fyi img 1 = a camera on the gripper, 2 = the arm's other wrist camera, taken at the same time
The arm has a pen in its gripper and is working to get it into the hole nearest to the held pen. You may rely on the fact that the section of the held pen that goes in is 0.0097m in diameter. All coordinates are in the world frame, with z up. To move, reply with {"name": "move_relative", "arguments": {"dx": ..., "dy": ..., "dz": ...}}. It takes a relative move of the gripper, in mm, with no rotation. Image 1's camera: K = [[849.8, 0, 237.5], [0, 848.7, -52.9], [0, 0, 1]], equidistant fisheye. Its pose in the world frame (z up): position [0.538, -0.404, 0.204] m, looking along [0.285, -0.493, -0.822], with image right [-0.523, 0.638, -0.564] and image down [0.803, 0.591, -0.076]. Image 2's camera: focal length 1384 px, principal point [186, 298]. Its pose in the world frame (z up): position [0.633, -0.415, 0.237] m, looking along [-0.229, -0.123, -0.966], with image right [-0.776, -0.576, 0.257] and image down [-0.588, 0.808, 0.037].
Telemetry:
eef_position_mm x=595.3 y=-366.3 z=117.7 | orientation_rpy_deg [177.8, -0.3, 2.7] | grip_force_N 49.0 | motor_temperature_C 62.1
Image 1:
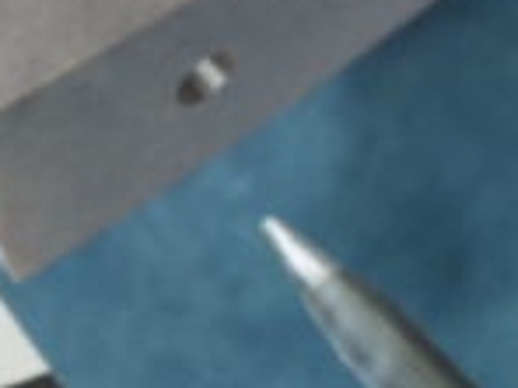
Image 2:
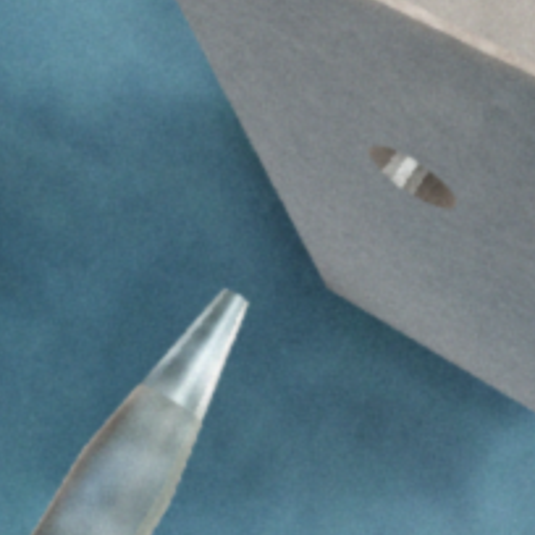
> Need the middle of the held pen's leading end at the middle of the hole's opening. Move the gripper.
{"name": "move_relative", "arguments": {"dx": -8.1, "dy": -21.1, "dz": -0.7}}
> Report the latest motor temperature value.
62.1 C
